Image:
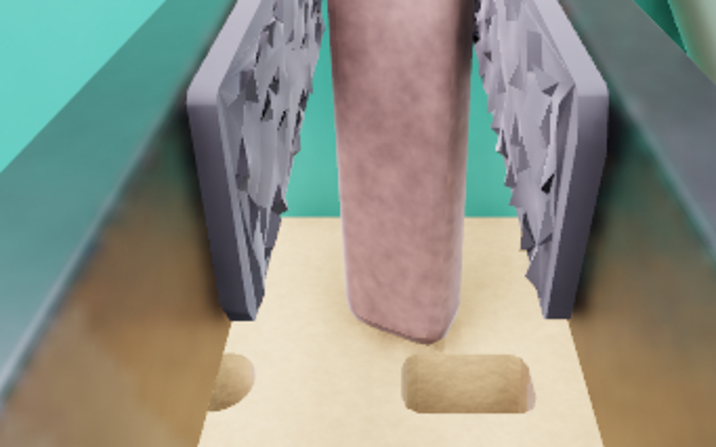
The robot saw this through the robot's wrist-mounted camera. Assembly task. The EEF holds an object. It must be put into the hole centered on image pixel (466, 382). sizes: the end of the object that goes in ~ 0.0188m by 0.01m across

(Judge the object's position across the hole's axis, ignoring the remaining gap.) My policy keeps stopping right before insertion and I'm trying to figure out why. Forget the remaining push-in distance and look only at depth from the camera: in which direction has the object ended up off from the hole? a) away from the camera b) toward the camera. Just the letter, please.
a

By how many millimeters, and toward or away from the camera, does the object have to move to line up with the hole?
11.4 mm toward the camera.

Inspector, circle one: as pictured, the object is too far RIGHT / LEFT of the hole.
Left

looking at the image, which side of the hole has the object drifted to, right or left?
left

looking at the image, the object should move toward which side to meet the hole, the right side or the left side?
the right side

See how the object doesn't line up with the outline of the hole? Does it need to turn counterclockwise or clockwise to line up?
counterclockwise

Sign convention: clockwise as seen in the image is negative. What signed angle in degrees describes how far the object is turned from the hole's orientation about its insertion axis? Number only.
-25
